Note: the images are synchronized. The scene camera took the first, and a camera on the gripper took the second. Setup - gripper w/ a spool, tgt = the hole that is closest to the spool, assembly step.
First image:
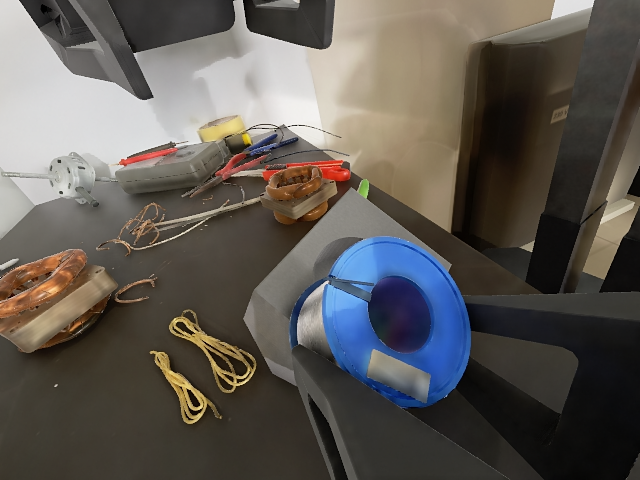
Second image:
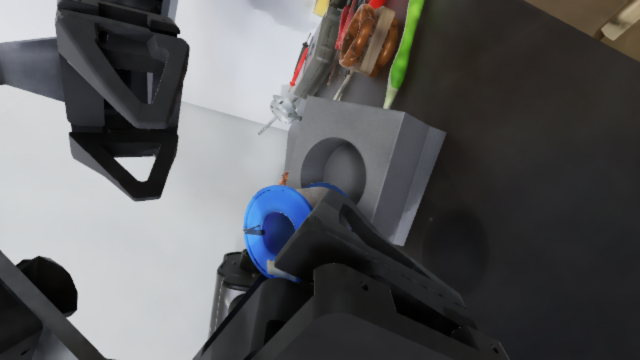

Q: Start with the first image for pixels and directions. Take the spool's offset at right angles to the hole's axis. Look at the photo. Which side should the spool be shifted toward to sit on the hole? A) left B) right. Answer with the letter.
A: B
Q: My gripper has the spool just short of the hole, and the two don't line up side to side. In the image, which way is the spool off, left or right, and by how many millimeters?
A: Left, 11.4 mm
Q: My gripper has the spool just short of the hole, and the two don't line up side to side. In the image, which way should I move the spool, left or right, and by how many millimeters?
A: Right, 11.4 mm
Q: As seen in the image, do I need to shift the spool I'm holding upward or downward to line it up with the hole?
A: upward
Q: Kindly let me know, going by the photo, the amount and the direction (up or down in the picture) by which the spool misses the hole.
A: Down, 24.4 mm
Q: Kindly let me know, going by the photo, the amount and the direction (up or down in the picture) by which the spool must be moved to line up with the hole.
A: Up, 24.4 mm
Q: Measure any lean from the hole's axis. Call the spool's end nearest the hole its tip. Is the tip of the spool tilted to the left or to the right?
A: The tip is tilted to the left.
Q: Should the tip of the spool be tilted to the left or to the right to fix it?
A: The tip should be tilted to the right.
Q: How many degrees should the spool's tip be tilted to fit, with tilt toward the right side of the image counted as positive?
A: 2°
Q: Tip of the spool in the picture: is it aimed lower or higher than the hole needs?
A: higher
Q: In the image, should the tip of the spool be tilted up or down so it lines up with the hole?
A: down
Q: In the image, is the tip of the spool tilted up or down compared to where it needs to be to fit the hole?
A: up
